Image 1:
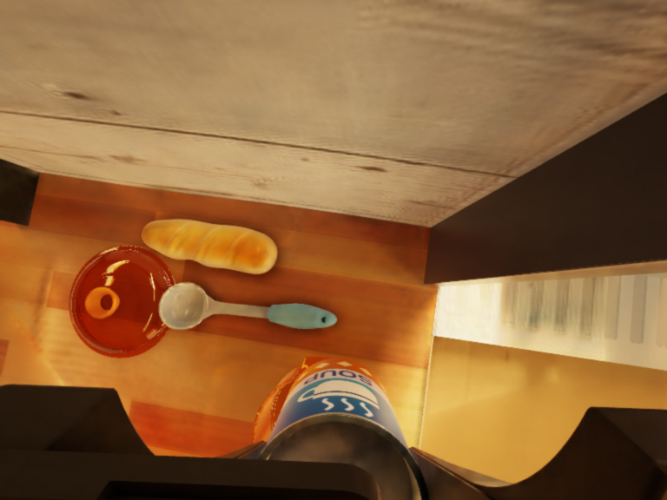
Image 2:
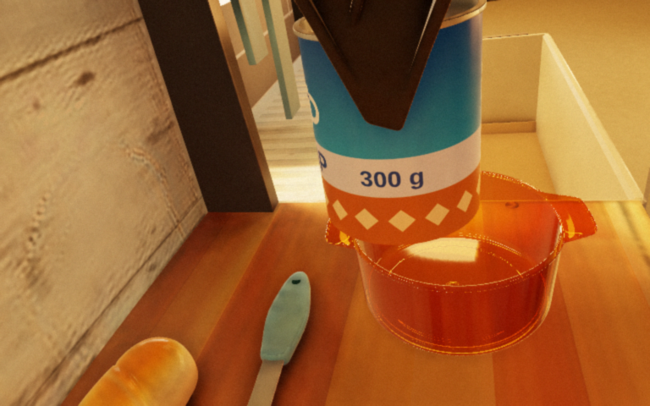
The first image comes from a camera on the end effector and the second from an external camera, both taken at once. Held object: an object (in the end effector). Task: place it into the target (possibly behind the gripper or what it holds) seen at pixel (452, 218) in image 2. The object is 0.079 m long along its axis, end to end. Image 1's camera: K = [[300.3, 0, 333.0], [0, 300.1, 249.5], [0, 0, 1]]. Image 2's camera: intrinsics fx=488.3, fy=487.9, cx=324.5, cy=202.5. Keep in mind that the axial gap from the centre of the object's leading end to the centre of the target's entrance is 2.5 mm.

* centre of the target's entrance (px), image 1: (317, 442)
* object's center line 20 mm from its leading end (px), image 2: (398, 160)
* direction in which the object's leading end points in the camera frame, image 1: [0.02, 0.08, 1.00]
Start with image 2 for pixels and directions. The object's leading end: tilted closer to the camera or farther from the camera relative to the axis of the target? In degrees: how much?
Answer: 1° closer
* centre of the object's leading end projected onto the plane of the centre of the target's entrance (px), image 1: (337, 410)
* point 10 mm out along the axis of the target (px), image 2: (451, 198)
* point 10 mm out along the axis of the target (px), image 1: (315, 451)
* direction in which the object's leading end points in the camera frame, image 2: [0.15, 0.85, 0.50]
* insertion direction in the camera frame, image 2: [0.15, 0.84, 0.52]
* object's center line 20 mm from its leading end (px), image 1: (337, 428)
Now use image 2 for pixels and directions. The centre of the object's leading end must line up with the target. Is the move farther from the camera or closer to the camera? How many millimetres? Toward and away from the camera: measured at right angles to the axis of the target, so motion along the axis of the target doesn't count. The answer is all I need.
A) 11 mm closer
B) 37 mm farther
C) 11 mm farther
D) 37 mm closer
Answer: A
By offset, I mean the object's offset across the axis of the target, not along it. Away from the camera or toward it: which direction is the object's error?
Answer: Away from the camera.
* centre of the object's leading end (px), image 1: (337, 411)
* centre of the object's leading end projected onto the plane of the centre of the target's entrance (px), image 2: (401, 206)
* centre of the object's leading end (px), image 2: (401, 201)
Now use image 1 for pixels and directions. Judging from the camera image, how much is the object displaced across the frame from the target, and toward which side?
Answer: 10 mm toward the right
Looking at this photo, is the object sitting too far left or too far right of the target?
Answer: It's sitting too far right.
